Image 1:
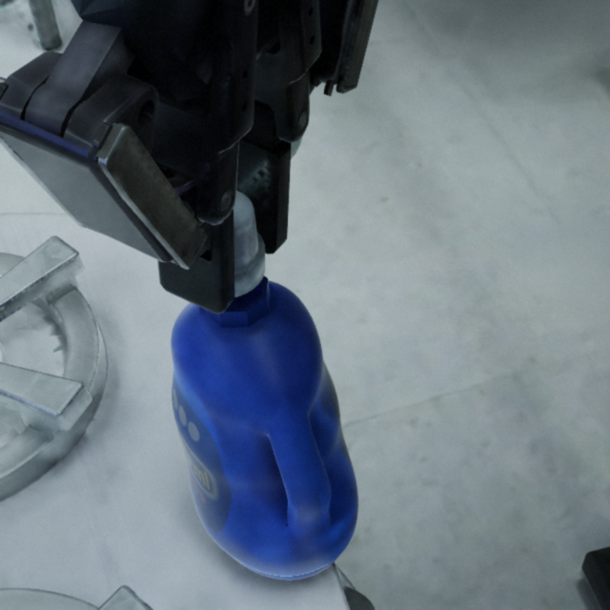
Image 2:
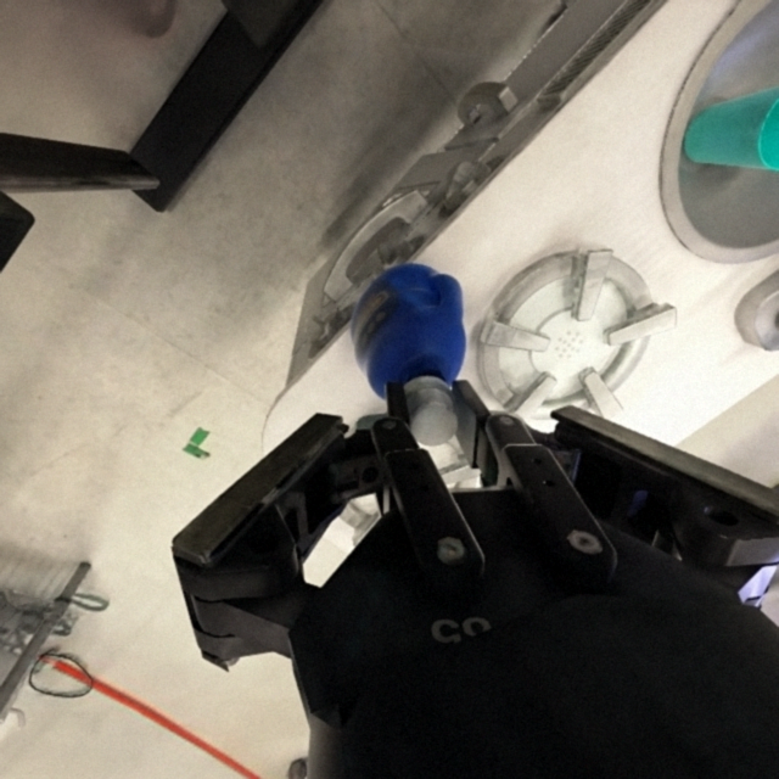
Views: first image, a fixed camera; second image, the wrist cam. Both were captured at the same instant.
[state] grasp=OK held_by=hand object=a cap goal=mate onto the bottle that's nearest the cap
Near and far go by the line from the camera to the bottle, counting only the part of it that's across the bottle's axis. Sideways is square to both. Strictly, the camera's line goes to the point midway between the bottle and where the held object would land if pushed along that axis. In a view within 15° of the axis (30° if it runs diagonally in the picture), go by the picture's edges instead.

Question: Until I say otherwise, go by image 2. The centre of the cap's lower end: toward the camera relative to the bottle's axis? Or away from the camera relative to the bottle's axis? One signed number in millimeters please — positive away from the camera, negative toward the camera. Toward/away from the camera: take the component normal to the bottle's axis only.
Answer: 3.6

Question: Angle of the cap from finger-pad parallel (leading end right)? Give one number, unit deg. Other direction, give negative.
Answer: -1

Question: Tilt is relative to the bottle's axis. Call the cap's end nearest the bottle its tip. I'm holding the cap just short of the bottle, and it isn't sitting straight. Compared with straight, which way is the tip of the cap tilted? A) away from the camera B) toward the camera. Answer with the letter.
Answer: A

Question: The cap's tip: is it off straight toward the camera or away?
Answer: Away, by 6°.

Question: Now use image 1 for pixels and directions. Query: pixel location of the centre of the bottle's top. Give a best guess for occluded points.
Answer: (235, 288)

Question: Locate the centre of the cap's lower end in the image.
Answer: (222, 269)

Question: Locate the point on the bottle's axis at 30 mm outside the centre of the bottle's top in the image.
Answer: (221, 211)

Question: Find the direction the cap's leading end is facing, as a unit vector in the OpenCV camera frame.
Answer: [-0.02, 0.69, 0.73]

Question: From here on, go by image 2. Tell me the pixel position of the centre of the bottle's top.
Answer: (425, 387)

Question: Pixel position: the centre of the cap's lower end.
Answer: (425, 400)

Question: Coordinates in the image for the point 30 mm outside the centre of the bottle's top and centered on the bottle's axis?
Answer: (441, 424)

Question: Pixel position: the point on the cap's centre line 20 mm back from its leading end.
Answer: (433, 422)

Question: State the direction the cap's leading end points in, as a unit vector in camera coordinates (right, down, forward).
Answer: [-0.08, -0.40, 0.91]

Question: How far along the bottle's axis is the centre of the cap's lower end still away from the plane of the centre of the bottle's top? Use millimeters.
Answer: 4.7 mm

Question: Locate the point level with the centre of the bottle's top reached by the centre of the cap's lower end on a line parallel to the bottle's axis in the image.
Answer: (422, 395)

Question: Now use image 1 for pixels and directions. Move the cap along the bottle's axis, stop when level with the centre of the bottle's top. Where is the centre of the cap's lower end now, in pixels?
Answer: (224, 281)

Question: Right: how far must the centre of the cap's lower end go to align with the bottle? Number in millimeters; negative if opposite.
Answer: 2.7

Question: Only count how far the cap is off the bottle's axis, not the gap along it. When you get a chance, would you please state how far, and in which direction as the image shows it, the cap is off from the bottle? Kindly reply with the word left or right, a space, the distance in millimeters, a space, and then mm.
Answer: left 2.7 mm
